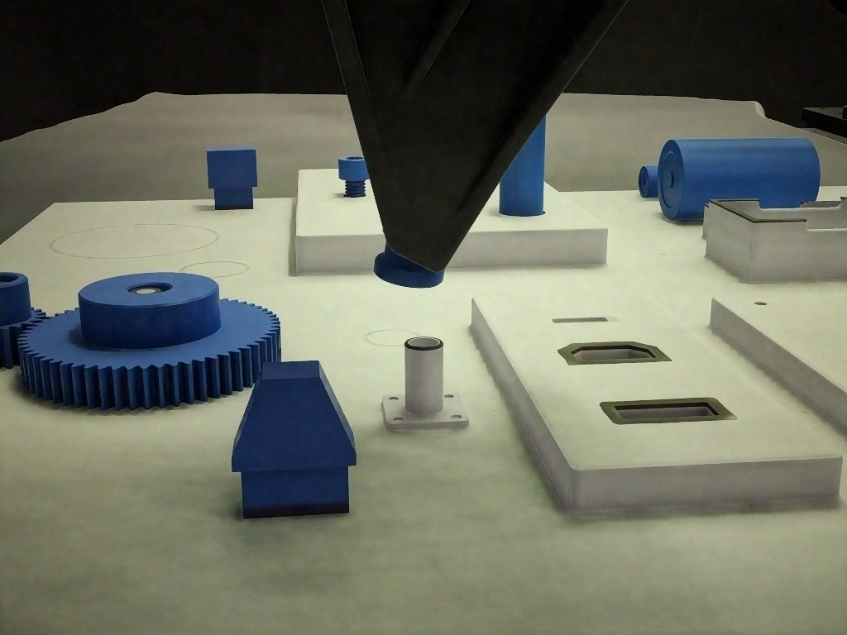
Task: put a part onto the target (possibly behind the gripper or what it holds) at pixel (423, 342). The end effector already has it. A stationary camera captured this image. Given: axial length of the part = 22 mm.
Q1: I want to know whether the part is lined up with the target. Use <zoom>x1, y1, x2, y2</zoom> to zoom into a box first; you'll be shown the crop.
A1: <zoom>350, 230, 490, 370</zoom>
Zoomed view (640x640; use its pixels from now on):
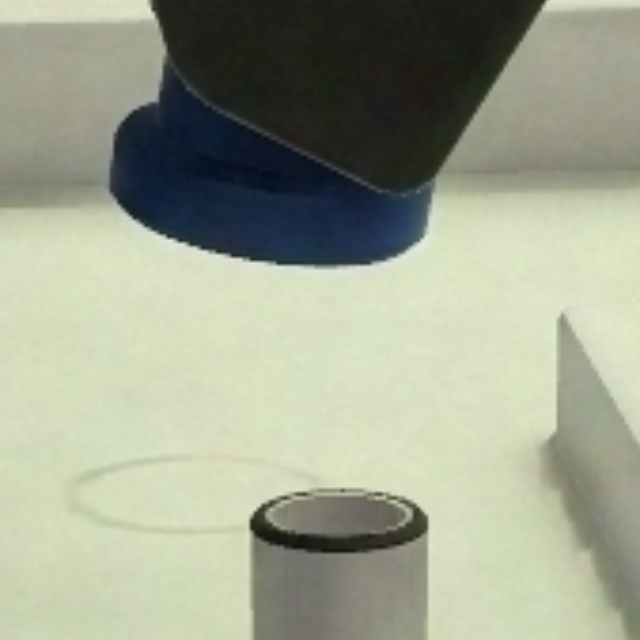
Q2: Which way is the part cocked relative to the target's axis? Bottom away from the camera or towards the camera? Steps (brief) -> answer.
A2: If it were straight, the part would be seen about 76° from end-on
It's seen about 72° from end-on
Its rear end leans 76 - 72 = 4° towards the camera, so its bottom points away from the camera
Answer: Away
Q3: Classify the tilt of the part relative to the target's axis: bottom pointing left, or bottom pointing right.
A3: Left
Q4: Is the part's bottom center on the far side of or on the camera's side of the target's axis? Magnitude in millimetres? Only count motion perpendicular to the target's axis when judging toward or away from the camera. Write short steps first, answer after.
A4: Bottom at (266, 215), target at (339, 513)
Gap along the axis ≈ 14.8 mm
Pushed straight on, it lands at (268, 526)
Its miss has a component of 12.1 px towards the camera
Scale that way ≈ 6.52 px/mm
Offset = 12.1 / 6.52 = 1.9 mm
Answer: 1.9 mm to the camera's side
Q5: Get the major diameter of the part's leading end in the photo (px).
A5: 321
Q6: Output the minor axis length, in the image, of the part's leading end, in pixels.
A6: 98
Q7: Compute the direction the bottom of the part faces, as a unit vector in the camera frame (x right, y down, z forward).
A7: [-0.15, 0.93, 0.34]
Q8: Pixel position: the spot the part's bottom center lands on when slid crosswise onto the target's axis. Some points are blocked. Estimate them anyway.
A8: (338, 205)
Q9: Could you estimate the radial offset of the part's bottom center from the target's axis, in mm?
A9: 3.8
